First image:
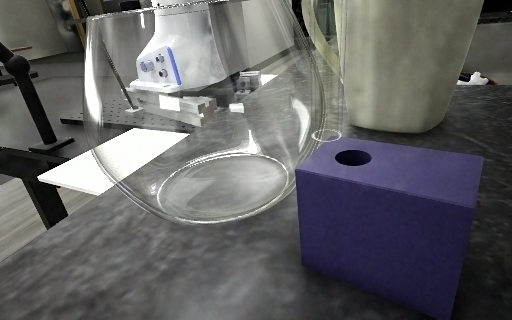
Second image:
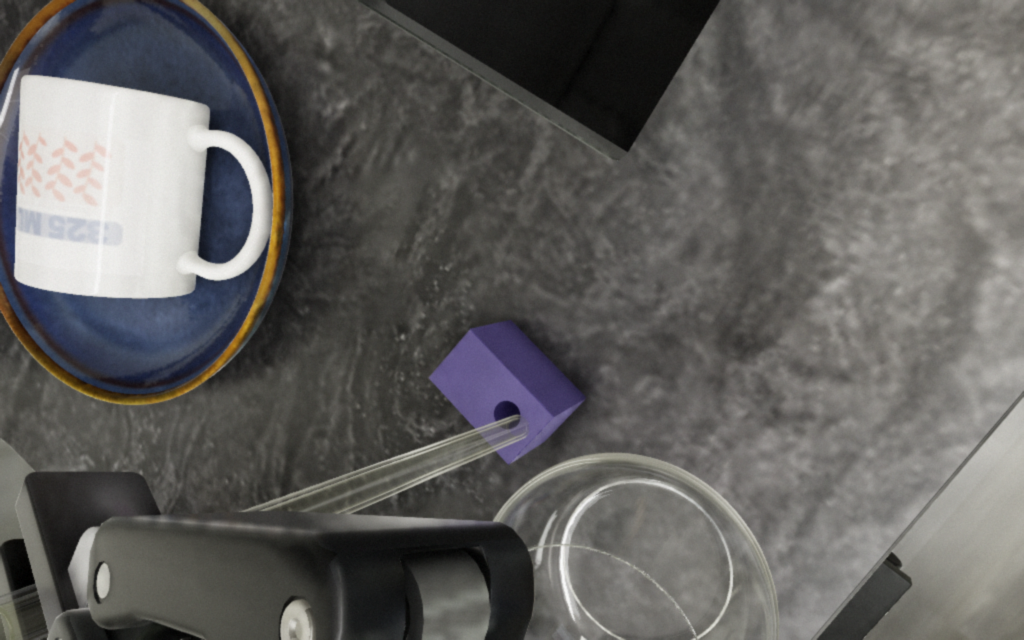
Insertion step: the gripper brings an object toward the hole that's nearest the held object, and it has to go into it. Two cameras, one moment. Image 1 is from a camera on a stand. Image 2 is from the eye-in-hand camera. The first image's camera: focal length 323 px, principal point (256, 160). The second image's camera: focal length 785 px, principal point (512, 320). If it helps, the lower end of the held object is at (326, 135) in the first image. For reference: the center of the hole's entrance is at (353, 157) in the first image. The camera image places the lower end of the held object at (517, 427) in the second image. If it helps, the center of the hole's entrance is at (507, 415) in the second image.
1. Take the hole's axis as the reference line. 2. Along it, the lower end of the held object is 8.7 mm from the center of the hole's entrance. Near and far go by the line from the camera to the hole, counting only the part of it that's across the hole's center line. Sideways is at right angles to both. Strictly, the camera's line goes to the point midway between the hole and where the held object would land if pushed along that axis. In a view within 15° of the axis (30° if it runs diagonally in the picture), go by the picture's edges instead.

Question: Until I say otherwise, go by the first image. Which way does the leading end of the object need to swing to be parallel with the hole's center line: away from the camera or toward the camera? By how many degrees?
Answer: 3° toward
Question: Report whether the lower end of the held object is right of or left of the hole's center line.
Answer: Left
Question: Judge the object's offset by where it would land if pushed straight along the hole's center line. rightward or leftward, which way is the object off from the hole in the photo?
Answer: leftward
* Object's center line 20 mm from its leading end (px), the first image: (327, 76)
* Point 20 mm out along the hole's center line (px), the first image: (354, 101)
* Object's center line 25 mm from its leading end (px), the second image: (491, 437)
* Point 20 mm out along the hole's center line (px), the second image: (486, 425)
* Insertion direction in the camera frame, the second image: [0.39, -0.09, 0.92]
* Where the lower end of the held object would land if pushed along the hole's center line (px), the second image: (525, 422)
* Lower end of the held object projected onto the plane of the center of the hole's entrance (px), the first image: (326, 158)
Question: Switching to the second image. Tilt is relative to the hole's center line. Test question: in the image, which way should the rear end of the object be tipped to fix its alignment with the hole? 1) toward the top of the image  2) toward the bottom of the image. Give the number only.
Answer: 2
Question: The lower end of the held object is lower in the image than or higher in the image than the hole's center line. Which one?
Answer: Lower
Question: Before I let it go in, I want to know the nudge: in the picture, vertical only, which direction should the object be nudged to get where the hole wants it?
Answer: Up
